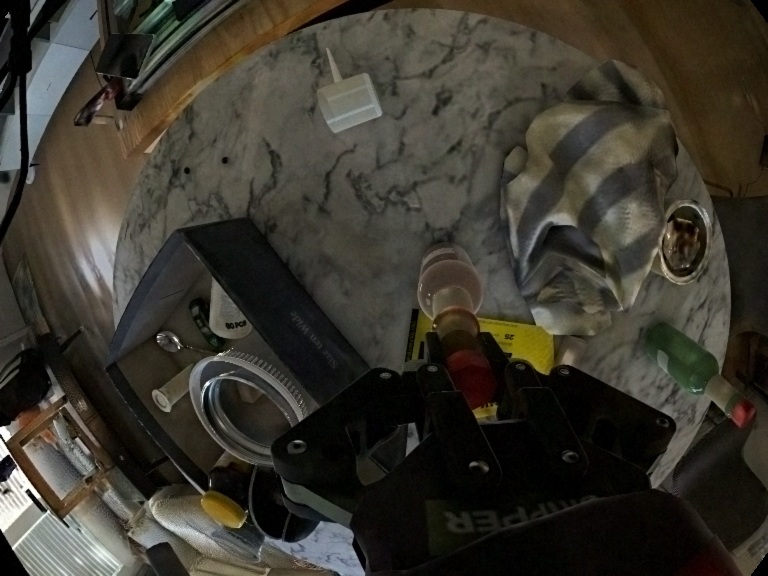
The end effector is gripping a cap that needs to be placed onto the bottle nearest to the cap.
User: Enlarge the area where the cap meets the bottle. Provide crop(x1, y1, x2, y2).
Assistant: crop(380, 310, 500, 430)
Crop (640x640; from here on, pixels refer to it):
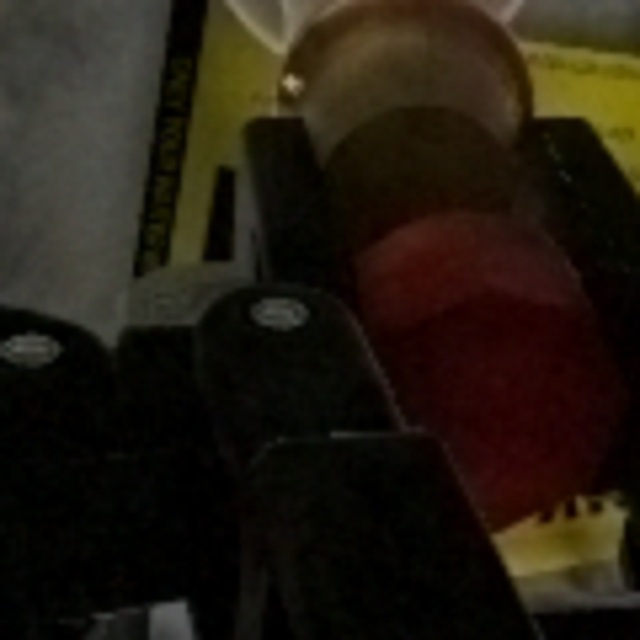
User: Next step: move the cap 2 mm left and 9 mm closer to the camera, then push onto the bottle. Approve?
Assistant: No. Swing the cap's rear end 7° left, pivoting on its leading end. Then make that move, and push it straight on.
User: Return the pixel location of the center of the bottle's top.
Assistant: (416, 197)
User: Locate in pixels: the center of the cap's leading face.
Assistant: (454, 331)
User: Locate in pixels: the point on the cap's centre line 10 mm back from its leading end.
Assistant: (477, 390)
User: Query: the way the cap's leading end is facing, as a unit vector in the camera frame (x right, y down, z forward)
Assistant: [0.04, -0.26, 0.97]
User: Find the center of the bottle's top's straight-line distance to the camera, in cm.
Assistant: 15.6 cm
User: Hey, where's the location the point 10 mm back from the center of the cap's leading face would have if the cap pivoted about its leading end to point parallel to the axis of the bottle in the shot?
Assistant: (462, 394)
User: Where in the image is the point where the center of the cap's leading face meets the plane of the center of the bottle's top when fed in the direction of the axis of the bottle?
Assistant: (447, 280)
